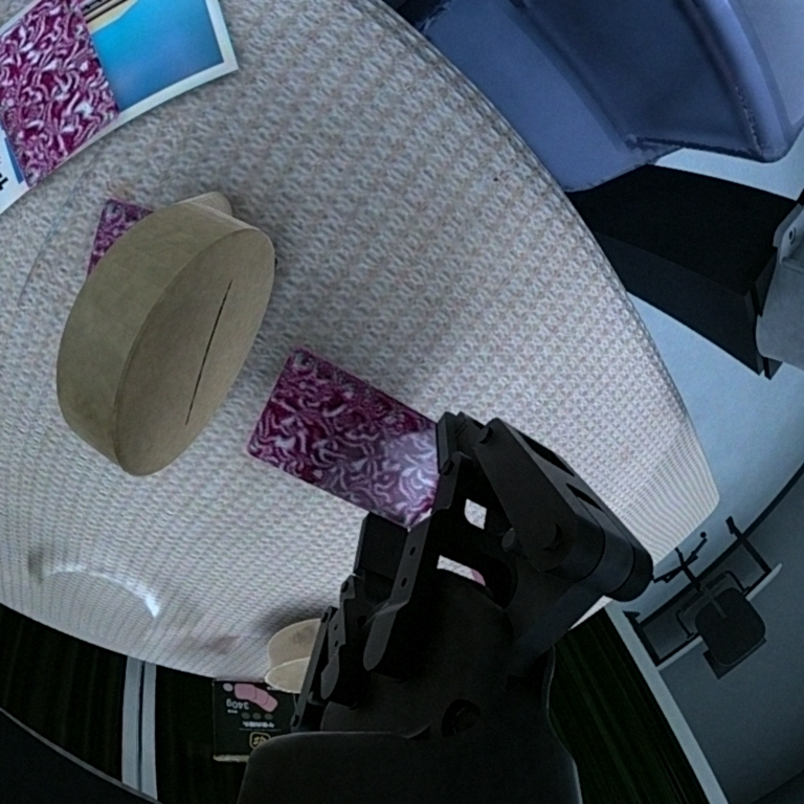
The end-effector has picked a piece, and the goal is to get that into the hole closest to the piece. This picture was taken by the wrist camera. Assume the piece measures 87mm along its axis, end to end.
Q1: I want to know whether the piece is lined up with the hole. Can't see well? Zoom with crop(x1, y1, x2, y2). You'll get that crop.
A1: crop(110, 190, 460, 540)
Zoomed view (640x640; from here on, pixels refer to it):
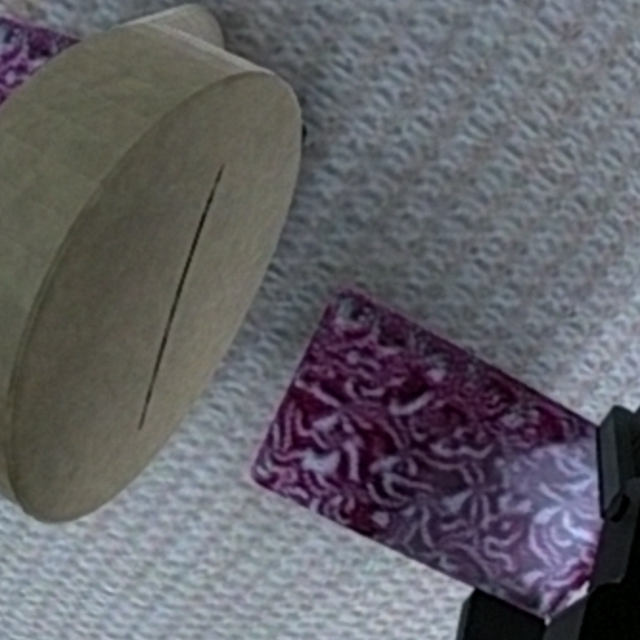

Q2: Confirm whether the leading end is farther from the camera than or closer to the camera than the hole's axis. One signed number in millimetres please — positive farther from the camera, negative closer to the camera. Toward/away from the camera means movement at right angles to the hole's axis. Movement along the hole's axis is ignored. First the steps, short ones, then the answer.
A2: Leading end at (288, 387), hole at (174, 307)
Gap along the axis ≈ 20.2 mm
Pushed straight in, it lands at (214, 346)
Its miss has a component of 52.8 px farther from the camera
Scale that way ≈ 1.55 px/mm
Offset = 52.8 / 1.55 = 34.1 mm
Answer: +34.1

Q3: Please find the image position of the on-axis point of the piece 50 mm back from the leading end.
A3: (480, 489)

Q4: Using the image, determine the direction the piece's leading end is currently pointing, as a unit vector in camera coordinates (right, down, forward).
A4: [-0.85, -0.47, -0.22]

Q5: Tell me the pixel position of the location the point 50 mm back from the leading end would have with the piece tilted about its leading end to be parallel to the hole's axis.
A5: (483, 491)
